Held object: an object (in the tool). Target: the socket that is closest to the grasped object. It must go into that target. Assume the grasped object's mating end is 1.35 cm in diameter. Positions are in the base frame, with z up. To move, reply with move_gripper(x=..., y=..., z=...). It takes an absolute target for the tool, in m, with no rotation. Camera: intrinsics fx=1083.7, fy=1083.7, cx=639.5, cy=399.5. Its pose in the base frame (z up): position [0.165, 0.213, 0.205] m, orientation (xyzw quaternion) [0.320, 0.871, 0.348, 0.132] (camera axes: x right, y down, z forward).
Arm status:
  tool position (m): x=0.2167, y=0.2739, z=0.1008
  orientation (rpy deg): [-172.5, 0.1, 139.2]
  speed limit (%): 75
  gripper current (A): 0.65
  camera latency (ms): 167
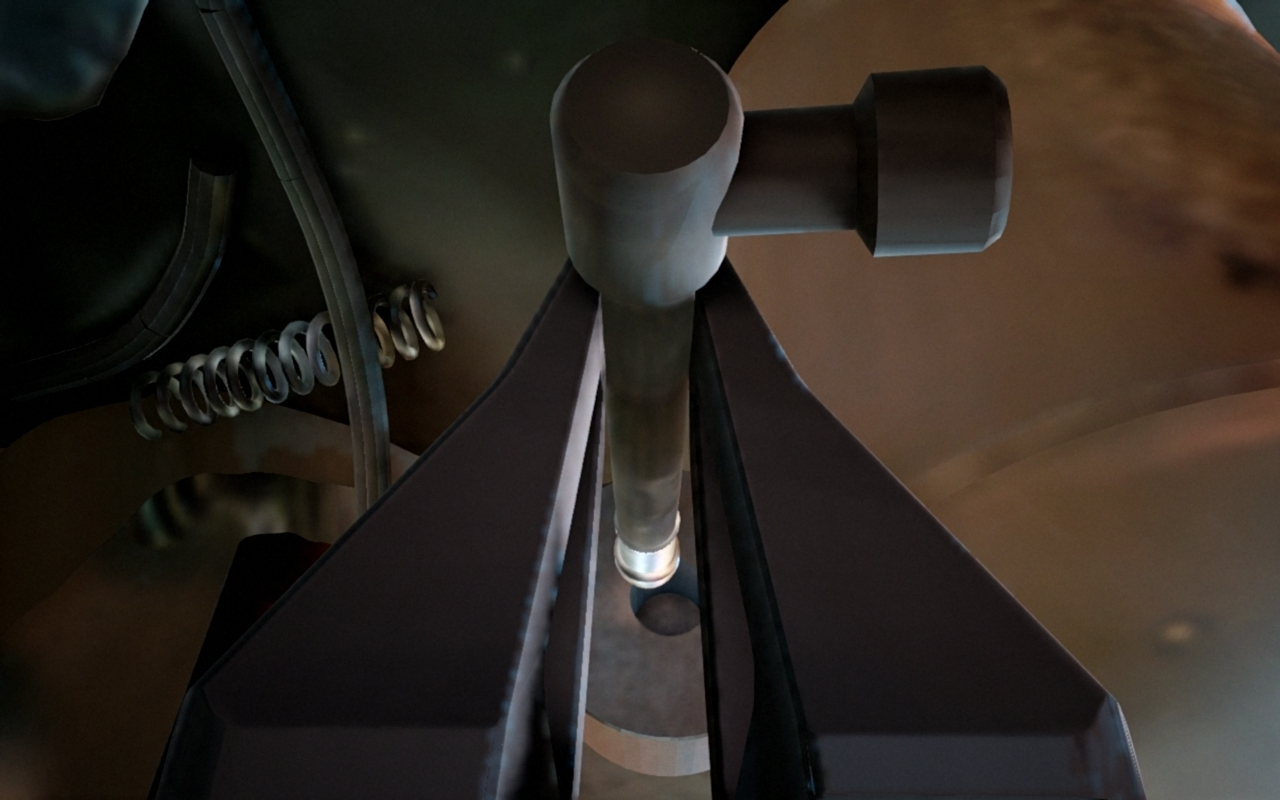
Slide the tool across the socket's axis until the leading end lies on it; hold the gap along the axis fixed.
move_gripper(x=0.2141, y=0.2785, z=0.1063)
